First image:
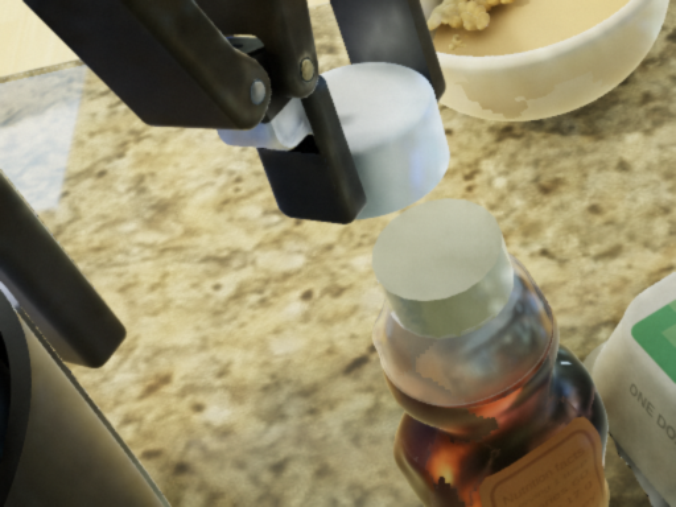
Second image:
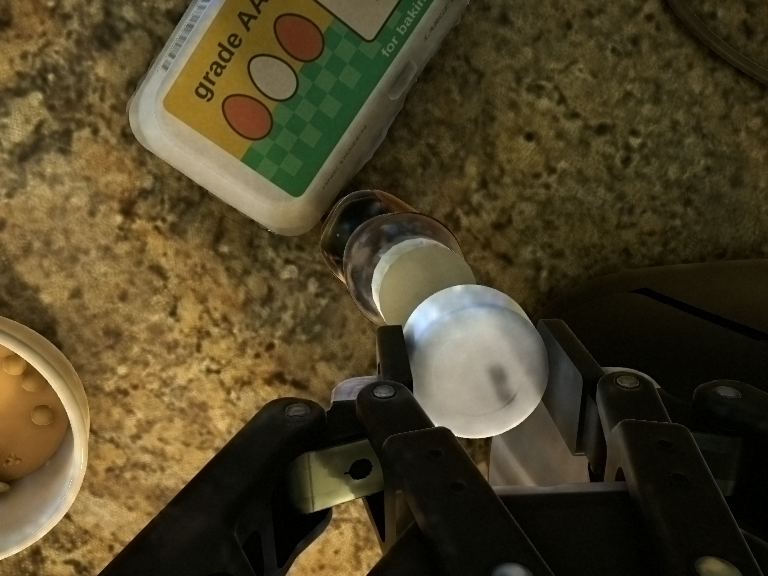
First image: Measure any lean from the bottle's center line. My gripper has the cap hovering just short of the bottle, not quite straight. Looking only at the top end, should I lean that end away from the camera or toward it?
Toward the camera.
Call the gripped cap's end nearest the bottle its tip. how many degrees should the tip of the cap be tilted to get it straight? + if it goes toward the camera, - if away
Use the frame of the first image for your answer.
-6.6°
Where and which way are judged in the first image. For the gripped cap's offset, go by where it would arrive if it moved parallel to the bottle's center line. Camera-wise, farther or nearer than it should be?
Farther
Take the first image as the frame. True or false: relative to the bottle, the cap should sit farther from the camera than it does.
False
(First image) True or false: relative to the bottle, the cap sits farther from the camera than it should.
True
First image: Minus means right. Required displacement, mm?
-9.2 mm
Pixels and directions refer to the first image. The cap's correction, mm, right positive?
9.2 mm
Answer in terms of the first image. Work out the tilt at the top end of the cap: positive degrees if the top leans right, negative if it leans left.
+5.9°
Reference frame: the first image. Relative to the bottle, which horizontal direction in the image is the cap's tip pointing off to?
Left
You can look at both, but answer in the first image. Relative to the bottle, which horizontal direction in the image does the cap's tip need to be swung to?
Right
